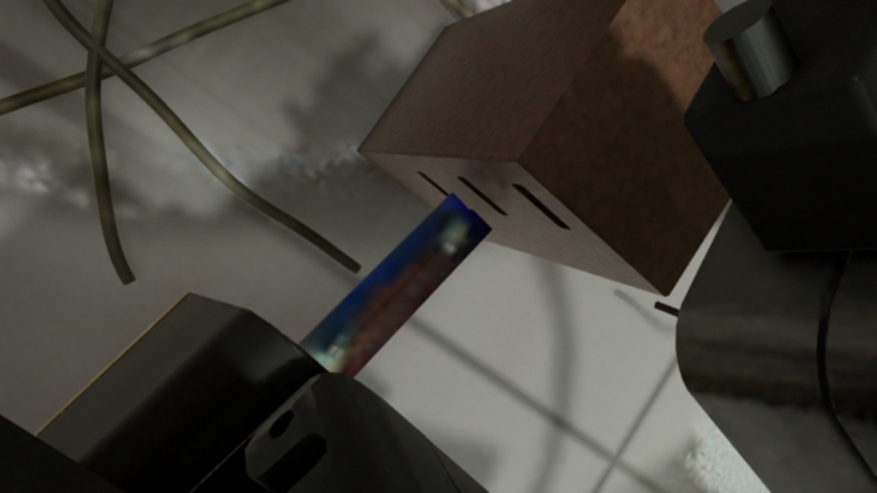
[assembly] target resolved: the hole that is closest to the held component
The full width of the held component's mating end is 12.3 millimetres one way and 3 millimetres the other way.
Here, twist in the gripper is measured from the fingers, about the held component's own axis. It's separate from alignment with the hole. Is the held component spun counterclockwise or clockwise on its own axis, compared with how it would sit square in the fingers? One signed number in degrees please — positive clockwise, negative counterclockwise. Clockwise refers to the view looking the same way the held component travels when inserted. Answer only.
-7.1
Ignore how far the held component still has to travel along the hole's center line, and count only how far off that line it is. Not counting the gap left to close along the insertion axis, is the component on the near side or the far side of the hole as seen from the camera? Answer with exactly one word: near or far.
far
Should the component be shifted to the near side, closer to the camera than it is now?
Yes
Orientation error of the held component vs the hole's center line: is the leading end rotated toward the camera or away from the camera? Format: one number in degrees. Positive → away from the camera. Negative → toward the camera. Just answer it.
-1.4
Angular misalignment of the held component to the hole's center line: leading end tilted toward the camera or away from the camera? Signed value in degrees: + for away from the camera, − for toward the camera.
-1.4
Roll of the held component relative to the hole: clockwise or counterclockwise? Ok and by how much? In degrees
7.9° counterclockwise
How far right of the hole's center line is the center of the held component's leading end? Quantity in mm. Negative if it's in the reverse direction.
0
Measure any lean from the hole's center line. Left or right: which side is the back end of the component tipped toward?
Left
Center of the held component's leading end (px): [473, 210]
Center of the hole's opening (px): [482, 196]
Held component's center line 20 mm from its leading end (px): [402, 282]
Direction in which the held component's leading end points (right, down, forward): [0.69, -0.72, 0.08]
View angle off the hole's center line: 77.6°
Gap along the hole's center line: 3 mm
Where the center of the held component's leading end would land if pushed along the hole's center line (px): [481, 198]
